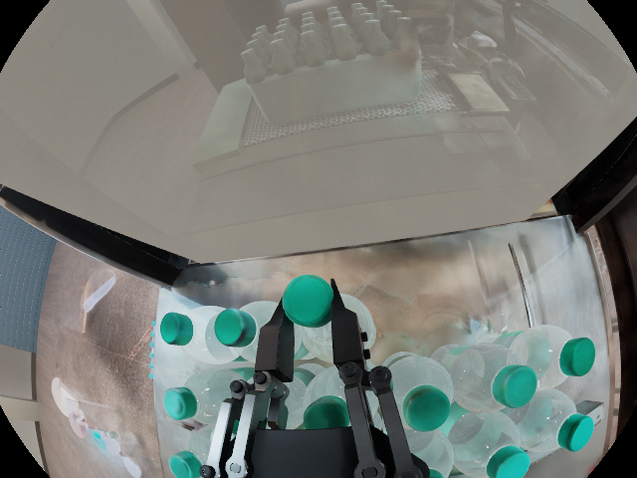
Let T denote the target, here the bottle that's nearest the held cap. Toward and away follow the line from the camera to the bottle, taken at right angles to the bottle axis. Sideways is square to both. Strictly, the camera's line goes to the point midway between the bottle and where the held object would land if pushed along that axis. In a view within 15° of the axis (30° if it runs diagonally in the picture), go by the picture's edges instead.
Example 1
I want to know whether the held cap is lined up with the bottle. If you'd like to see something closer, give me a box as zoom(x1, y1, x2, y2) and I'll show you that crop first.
zoom(290, 260, 400, 370)
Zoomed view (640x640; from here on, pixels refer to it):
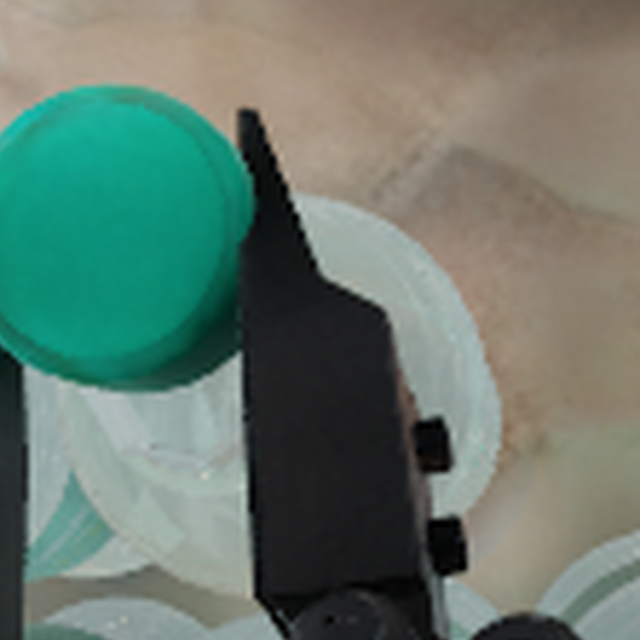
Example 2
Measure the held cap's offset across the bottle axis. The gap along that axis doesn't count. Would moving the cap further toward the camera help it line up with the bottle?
Yes
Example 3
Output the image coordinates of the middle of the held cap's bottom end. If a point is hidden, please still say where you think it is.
[142, 254]
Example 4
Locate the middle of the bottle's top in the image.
[179, 362]
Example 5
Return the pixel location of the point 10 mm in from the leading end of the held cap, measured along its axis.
[116, 240]
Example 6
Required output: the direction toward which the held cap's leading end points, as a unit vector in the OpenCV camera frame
[0.24, 0.39, 0.89]
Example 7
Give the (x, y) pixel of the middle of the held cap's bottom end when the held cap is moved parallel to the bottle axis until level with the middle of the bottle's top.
[175, 274]
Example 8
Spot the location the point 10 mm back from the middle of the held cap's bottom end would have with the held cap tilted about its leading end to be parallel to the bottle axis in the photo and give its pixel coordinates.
[117, 238]
